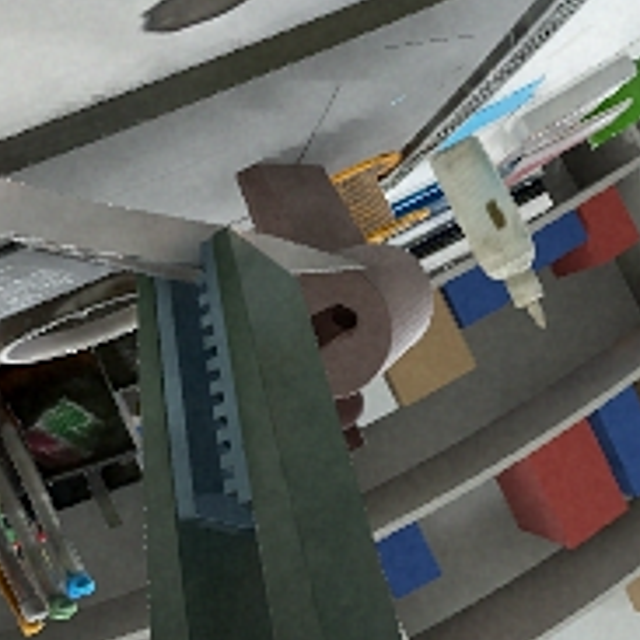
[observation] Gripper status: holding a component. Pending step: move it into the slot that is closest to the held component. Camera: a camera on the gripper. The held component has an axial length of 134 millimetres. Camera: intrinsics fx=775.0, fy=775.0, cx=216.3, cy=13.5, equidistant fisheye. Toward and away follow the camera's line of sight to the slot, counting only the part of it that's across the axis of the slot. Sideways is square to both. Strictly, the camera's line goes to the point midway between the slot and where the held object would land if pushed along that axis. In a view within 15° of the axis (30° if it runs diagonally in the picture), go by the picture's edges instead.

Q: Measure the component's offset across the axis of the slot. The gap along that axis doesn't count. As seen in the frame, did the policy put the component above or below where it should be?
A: Above
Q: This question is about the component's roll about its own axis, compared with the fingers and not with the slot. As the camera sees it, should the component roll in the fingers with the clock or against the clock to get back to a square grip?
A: against the clock
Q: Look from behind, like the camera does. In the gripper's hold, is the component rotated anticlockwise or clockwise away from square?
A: It's rotated clockwise by 5 degrees.
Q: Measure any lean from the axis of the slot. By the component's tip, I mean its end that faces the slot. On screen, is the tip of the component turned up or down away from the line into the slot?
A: down
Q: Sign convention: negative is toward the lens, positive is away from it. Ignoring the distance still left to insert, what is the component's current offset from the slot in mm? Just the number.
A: -11.2
